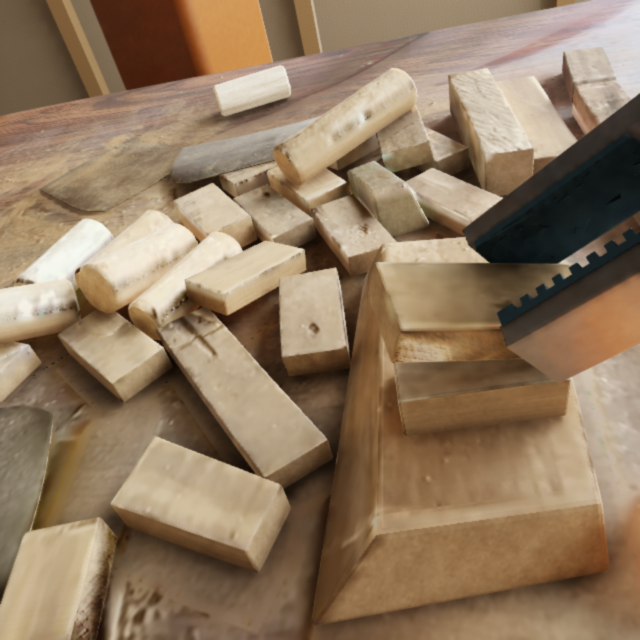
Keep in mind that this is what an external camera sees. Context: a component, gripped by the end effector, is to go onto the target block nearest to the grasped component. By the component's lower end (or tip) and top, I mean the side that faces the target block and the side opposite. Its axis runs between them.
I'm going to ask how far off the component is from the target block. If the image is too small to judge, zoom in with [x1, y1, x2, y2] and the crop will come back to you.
[280, 200, 640, 560]
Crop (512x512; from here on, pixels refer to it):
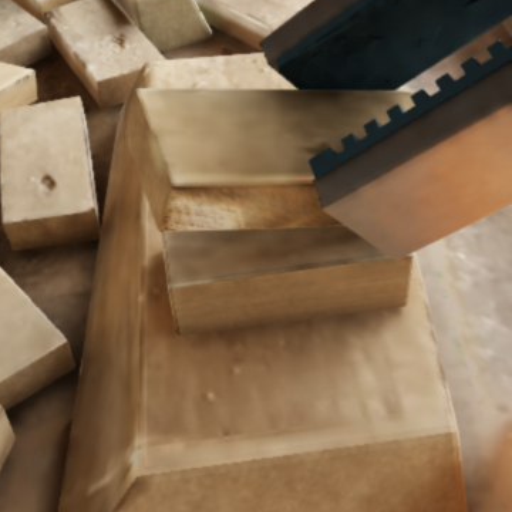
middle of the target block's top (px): [276, 223]
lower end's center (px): [276, 180]
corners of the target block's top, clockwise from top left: [153, 196], [376, 162], [418, 254], [167, 289]
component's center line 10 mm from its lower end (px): [293, 143]
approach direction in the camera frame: [0.19, 0.73, 0.65]
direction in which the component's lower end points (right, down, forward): [-0.10, 0.66, 0.75]
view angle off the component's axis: 45 degrees
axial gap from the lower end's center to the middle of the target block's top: 10.6 mm
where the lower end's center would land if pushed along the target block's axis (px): [277, 221]
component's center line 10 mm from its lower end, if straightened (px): [275, 139]

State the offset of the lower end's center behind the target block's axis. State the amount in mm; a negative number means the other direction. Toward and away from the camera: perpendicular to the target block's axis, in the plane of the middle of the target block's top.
0.5

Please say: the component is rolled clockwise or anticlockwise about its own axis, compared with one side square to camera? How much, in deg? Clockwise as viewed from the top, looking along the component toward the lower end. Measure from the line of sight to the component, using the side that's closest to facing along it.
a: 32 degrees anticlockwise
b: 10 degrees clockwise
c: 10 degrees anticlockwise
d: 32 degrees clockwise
a

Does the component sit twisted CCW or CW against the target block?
It sits twisted 4° CCW.

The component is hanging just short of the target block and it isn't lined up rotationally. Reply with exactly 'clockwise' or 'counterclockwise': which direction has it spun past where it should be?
counterclockwise

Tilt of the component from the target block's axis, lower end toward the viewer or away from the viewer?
away

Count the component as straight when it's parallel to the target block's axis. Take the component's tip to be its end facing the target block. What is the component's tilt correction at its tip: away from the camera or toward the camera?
The tip needs 5° toward the camera.

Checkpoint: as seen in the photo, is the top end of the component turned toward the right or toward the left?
right
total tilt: 18 degrees
